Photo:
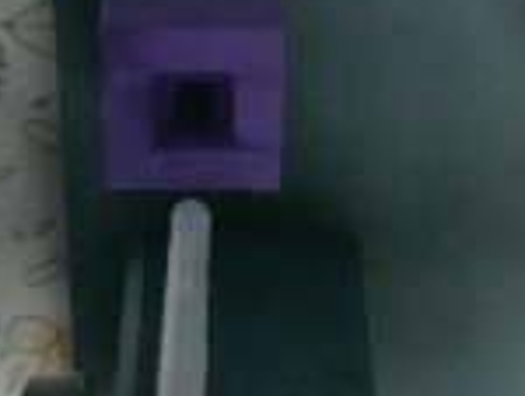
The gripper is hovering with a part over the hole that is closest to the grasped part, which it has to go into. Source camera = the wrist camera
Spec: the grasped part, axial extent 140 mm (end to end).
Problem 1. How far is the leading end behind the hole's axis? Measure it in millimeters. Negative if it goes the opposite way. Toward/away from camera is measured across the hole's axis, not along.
9
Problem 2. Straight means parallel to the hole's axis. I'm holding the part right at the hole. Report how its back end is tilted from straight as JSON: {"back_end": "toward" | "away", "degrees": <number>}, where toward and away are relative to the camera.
{"back_end": "toward", "degrees": 11}
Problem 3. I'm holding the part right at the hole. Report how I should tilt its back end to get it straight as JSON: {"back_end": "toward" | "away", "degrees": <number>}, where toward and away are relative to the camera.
{"back_end": "away", "degrees": 11}
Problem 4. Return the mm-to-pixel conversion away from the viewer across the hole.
6.3
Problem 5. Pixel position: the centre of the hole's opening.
[192, 111]
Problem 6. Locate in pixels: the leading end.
[191, 213]
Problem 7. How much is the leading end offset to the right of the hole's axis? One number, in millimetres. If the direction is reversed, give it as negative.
0
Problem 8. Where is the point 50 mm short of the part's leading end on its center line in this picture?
[183, 355]
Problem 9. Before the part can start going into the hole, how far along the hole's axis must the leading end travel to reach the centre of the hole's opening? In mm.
14 mm
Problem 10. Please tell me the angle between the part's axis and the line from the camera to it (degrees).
19°
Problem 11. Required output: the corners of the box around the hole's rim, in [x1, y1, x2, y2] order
[153, 75, 231, 146]
